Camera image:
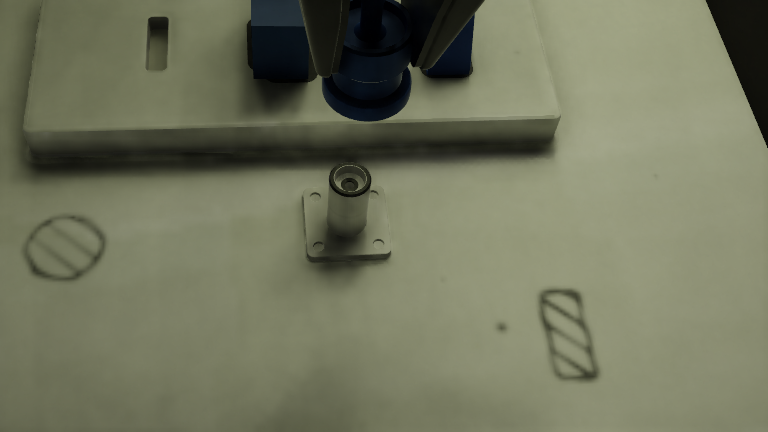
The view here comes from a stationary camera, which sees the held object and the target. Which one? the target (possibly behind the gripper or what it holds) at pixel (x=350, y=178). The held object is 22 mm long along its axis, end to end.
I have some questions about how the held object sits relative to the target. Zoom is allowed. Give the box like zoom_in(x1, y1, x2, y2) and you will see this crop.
zoom_in(120, 0, 520, 400)
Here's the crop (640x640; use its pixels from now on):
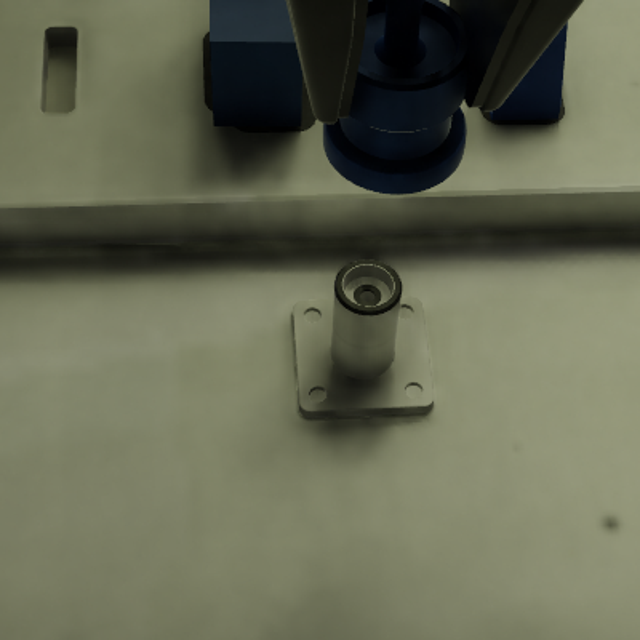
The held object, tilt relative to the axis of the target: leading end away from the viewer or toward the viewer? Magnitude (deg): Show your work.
If it were straight, the held object would be seen about 42° from end-on
It's seen about 42° from end-on
Its top leans 42 - 42 = 0°
Answer: 0°
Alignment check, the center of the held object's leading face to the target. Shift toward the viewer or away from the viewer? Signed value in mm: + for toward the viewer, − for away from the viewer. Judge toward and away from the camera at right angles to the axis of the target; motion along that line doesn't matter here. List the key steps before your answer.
Leading end at (393,144), target at (368,285)
Gap along the axis ≈ 31.4 mm
Pushed straight on, it lands at (376,317)
Its miss has a component of 31.1 px toward the viewer
Scale that way ≈ 6.68 px/mm
Offset = 31.1 / 6.68 = 4.7 mm
Answer: -4.7
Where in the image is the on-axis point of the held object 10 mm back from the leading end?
(398,74)
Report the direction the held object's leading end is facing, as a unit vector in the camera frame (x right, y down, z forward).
[-0.07, 0.56, 0.83]
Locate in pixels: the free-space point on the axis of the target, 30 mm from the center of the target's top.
(383,118)
